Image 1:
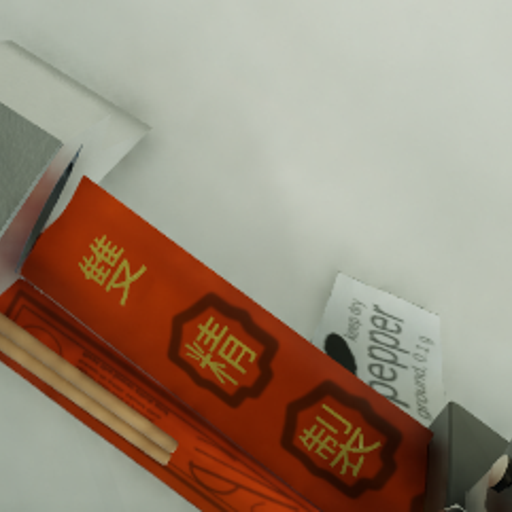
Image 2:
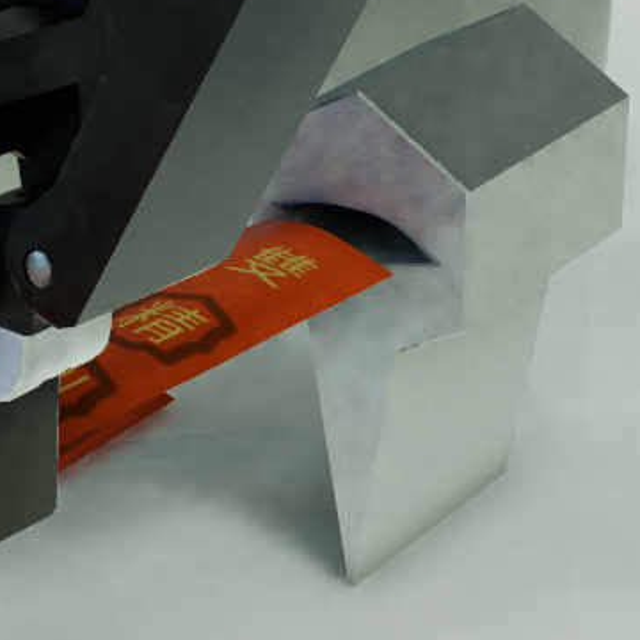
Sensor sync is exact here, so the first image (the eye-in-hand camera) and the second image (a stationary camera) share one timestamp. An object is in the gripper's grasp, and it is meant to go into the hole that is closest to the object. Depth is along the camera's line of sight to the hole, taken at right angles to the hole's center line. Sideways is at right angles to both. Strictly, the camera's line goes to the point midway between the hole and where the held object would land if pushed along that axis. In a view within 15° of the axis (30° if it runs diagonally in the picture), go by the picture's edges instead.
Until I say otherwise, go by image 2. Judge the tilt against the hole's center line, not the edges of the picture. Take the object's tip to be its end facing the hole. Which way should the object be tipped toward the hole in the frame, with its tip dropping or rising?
rising

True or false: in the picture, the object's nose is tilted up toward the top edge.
False

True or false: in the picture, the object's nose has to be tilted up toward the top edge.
True

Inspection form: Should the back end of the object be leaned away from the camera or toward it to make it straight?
The back end should be leaned 1.7° toward the camera.

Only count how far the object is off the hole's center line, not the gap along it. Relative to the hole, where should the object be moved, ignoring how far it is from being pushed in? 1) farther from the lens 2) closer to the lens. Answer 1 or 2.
2

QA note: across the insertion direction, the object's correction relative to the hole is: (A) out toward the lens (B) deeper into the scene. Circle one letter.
A

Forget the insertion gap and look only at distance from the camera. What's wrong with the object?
Too far from the camera.
